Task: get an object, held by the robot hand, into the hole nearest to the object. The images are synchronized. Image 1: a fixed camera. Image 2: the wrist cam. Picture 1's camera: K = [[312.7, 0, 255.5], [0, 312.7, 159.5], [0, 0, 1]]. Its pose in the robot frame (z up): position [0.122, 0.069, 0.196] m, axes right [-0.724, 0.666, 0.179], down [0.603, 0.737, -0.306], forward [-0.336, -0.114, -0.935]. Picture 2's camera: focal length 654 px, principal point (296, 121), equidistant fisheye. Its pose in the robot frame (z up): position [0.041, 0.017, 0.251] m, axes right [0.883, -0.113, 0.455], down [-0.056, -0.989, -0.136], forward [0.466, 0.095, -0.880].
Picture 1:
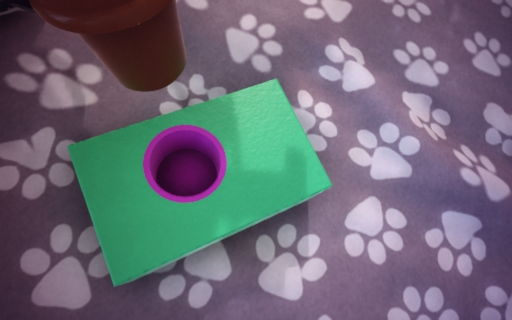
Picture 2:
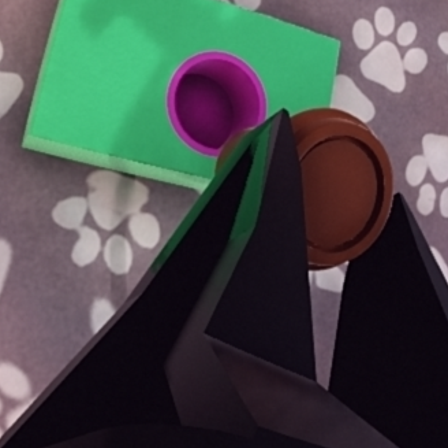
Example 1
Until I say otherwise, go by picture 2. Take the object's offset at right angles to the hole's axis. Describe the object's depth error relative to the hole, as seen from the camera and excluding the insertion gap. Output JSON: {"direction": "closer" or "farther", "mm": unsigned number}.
{"direction": "closer", "mm": 9.5}
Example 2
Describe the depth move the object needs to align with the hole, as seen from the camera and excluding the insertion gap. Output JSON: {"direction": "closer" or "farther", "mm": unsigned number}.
{"direction": "farther", "mm": 9.5}
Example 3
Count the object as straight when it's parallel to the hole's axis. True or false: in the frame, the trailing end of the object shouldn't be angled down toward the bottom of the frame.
True
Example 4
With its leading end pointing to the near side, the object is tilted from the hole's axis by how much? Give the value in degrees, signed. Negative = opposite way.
+2
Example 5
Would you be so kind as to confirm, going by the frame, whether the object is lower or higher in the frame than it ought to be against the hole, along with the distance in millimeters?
Lower, 18.2 mm
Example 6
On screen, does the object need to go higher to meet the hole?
Yes
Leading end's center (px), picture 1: (151, 64)
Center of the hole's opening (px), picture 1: (185, 162)
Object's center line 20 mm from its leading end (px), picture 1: (121, 2)
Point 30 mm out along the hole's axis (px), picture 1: (182, 128)
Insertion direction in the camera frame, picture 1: [-0.18, 0.31, 0.94]
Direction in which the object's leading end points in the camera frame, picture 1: [0.02, 0.40, 0.92]
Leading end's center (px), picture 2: (252, 171)
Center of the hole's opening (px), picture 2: (218, 103)
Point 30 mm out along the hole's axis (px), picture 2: (264, 82)
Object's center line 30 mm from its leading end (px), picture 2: (332, 193)
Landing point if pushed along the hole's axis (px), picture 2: (207, 179)
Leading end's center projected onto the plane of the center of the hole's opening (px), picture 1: (162, 113)
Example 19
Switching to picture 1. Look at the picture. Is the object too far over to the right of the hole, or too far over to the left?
left
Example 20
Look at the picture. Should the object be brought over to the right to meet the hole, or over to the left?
right
